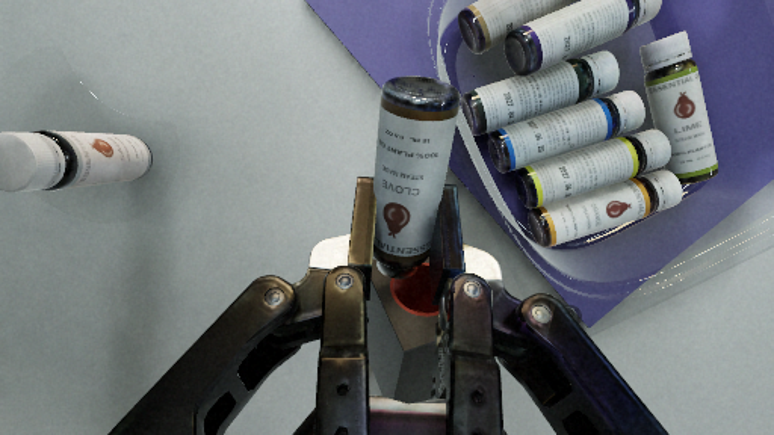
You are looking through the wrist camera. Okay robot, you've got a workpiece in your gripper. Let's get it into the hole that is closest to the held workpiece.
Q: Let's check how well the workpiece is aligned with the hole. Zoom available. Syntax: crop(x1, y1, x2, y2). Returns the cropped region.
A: crop(260, 70, 570, 380)
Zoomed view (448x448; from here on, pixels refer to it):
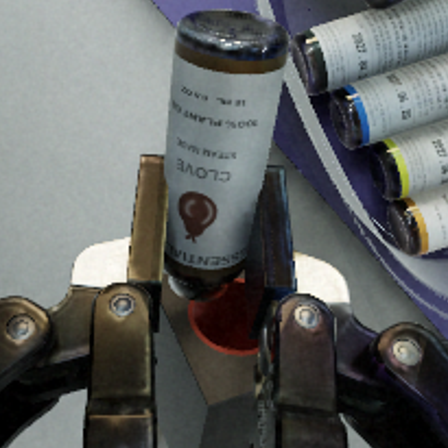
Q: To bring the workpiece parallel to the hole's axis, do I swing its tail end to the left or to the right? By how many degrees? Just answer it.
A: 1° right
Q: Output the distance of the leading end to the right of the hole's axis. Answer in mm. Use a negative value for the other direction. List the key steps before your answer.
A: Leading end at (198, 281), hole at (235, 314)
Gap along the axis ≈ 13.8 mm
Pushed straight in, it lands at (193, 311)
Its miss has a component of 41.8 px to the left
Scale that way ≈ 3.51 px/mm
Offset = 41.8 / 3.51 = 11.9 mm
Answer: -11.9
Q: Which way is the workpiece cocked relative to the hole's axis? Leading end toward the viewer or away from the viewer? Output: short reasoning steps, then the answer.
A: If it were straight, the workpiece would be seen about 40° from end-on
It's seen about 49° from end-on
Its tail end leans 49 - 40 = 9° away from the viewer, so its leading end points toward the viewer
Answer: Toward
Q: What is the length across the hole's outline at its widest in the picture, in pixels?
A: 86
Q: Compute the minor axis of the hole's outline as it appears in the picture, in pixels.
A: 68
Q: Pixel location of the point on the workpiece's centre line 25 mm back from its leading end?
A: (208, 205)
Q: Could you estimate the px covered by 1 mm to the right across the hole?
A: 3.5
